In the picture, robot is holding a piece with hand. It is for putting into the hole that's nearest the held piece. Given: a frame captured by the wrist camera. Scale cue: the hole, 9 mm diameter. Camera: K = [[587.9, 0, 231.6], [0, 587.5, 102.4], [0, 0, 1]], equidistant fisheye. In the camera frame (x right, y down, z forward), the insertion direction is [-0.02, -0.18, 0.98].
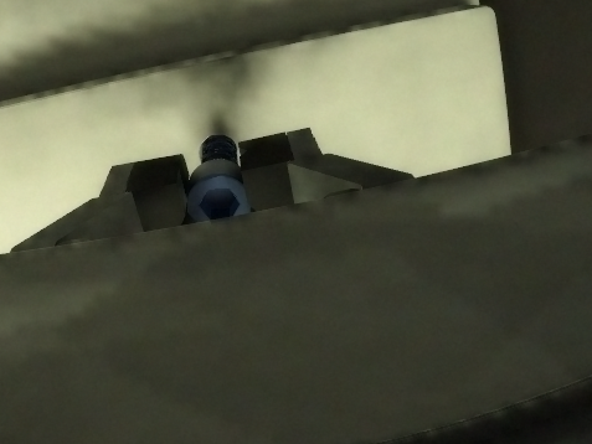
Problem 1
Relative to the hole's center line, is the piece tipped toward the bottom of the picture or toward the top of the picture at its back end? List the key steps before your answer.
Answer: Leading end at x=219, y=150
20 mm back along its center line: x=218, y=186
If it were straight, that would be at x=219, y=175
The difference has a component of 11.6 px toward the bottom of the picture
At about 4.68 px/mm, that's 11.6 / 4.68 = 2.5 mm
Its back end leans asin(2.5 / 20) = 7° that way, so its leading end points toward the top of the picture
=> down
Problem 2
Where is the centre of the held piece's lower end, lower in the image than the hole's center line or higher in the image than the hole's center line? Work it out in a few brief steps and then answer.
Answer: Leading end at x=219, y=150, hole at x=218, y=153
Gap along the axis ≈ 3.6 mm
Pushed straight in, it lands at x=219, y=146
Its miss has a component of 7.0 px toward the top of the picture
Scale that way ≈ 4.0 px/mm
Offset = 7.0 / 4.0 = 1.8 mm
=> higher
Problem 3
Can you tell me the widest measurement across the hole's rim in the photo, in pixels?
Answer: 37 px
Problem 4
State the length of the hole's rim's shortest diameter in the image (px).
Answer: 36 px
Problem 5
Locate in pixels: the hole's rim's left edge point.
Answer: x=199, y=153
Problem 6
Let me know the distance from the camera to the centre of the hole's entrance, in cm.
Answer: 14.2 cm
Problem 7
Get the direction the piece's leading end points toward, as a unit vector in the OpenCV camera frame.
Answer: [-0.01, -0.30, 0.95]
